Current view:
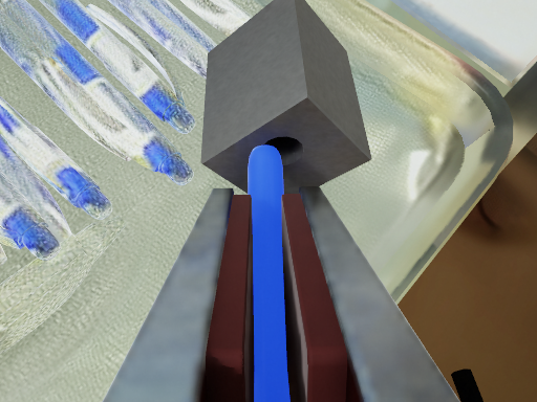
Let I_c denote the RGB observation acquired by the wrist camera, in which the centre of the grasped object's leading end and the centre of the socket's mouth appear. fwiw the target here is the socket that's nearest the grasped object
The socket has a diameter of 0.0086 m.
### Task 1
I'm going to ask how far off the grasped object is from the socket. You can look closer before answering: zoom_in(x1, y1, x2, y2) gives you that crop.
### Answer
zoom_in(110, 10, 380, 280)
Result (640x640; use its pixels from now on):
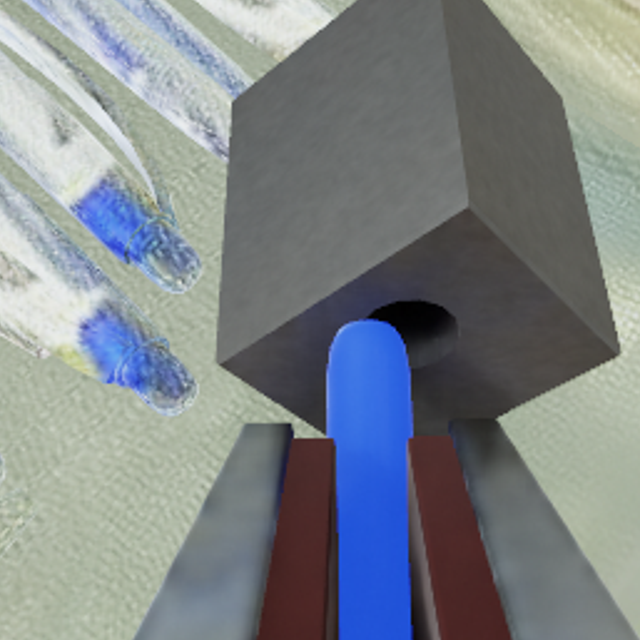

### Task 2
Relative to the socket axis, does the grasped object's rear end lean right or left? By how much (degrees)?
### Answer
1 deg left

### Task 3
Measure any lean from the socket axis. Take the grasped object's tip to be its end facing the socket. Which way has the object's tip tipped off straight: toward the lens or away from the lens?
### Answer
Toward the lens, by 12°.

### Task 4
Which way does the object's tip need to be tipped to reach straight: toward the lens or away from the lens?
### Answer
Away from the lens, by 12°.

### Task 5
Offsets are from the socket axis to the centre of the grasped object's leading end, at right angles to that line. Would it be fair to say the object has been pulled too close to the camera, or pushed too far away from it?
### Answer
pulled

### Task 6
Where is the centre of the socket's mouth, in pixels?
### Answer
(408, 335)

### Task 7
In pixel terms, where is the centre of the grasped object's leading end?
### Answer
(367, 329)

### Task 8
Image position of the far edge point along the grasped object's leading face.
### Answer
(369, 347)

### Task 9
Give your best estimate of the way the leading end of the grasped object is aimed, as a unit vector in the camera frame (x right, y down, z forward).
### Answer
[-0.03, -0.92, 0.40]

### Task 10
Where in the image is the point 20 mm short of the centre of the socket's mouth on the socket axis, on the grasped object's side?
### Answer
(424, 541)

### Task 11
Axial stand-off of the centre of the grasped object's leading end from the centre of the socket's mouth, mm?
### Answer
2.3 mm

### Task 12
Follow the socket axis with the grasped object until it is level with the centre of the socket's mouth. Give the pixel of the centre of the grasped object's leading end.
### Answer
(366, 308)

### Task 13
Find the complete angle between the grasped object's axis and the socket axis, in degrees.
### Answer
12
